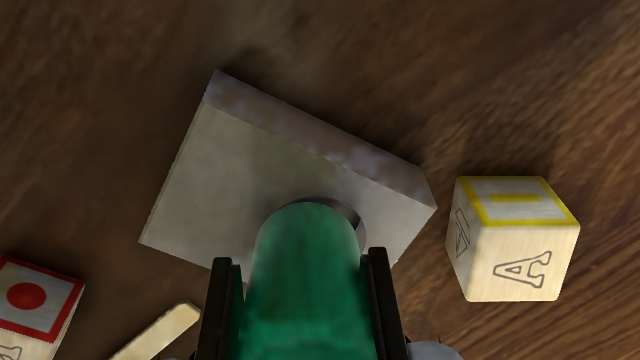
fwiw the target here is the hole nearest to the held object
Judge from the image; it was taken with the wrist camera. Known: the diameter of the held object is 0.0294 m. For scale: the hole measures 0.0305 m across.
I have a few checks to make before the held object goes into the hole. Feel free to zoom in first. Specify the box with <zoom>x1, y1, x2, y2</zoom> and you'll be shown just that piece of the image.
<zoom>180, 70, 470, 360</zoom>
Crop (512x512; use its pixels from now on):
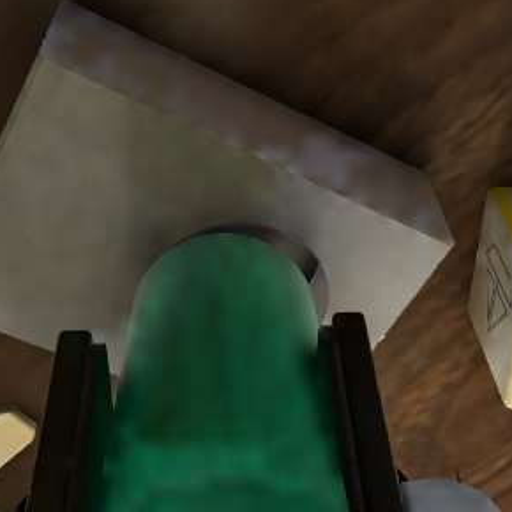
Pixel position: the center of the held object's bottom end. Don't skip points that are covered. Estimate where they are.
[223, 313]
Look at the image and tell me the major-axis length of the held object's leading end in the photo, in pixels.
181
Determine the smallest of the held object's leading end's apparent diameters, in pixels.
160
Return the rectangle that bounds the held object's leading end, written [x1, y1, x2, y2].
[133, 231, 313, 390]
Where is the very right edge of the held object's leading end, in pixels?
[314, 310]
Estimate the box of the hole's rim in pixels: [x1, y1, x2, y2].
[148, 223, 329, 368]
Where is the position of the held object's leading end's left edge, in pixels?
[132, 317]
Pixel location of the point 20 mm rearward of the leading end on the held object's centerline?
[224, 381]
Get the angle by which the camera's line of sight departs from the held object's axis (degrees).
29
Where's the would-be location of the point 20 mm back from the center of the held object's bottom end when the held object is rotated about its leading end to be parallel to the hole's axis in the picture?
[225, 400]
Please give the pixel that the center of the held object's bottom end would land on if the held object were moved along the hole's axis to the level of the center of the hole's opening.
[223, 292]
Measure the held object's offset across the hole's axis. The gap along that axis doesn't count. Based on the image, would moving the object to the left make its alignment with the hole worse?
Yes
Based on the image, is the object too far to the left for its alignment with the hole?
Yes
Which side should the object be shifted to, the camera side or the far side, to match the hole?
The far side, 1.6 mm.
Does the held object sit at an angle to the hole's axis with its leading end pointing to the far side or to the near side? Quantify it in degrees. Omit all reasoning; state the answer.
9° to the far side
